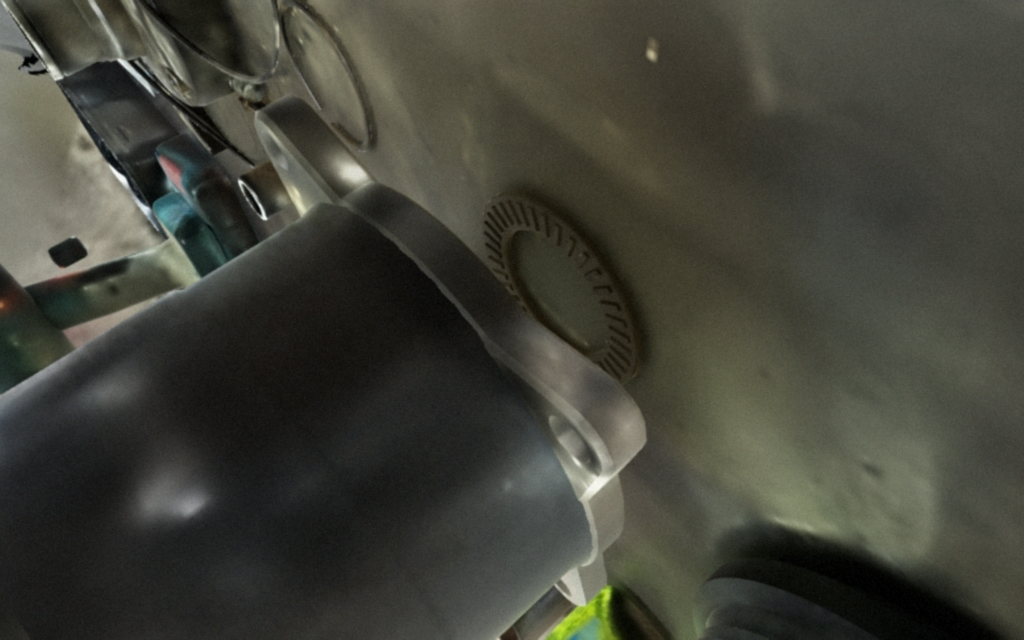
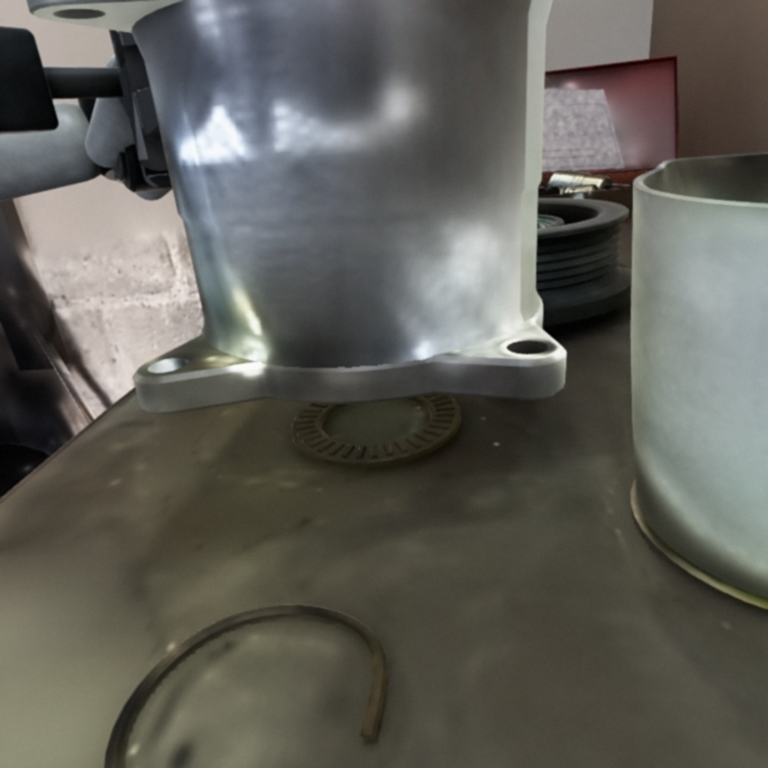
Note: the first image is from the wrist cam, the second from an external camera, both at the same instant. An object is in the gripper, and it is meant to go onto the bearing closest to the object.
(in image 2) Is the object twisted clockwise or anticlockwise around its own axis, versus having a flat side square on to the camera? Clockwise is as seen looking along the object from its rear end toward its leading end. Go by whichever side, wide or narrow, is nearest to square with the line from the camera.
clockwise
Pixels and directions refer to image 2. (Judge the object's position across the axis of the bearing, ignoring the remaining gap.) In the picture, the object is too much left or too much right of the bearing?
Too much right
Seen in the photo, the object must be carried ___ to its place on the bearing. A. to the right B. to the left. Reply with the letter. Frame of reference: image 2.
B
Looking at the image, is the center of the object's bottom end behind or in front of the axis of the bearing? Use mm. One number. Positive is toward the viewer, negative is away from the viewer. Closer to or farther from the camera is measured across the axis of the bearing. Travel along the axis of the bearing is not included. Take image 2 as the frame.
1.6
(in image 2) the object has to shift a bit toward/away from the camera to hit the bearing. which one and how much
away, 1.6 mm
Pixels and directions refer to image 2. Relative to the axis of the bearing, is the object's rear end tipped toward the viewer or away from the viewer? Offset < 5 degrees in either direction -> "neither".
neither
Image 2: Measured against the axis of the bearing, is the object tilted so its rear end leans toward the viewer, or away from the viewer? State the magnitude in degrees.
1 degree away
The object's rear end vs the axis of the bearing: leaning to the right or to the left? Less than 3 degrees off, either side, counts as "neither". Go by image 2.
neither
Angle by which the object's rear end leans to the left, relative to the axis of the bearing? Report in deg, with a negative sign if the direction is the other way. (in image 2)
-1
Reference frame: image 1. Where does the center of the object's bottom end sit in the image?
(463, 361)
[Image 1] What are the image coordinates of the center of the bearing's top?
(551, 296)
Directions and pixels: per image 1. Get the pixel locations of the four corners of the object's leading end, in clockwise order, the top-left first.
(282, 77), (661, 409), (607, 589), (373, 340)
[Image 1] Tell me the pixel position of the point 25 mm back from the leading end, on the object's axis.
(390, 416)
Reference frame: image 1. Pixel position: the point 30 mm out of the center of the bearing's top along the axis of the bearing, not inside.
(471, 354)
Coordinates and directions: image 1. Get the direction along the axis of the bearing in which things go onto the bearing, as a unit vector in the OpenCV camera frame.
[0.76, -0.55, 0.36]
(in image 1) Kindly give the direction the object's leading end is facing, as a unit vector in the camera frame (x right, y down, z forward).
[0.75, -0.56, 0.35]
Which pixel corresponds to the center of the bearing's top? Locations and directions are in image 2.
(375, 413)
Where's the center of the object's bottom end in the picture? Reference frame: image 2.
(372, 336)
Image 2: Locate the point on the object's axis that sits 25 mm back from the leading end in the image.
(366, 268)
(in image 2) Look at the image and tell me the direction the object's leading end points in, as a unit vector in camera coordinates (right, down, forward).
[0.08, 0.91, 0.40]
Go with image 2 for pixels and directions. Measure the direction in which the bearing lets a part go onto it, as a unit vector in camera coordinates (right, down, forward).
[0.10, 0.91, 0.41]
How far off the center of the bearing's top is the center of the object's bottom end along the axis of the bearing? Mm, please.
32.2 mm
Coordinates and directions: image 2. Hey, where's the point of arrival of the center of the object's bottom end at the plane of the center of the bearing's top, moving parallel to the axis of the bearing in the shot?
(381, 414)
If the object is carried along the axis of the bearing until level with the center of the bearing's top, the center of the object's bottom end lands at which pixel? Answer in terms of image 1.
(548, 299)
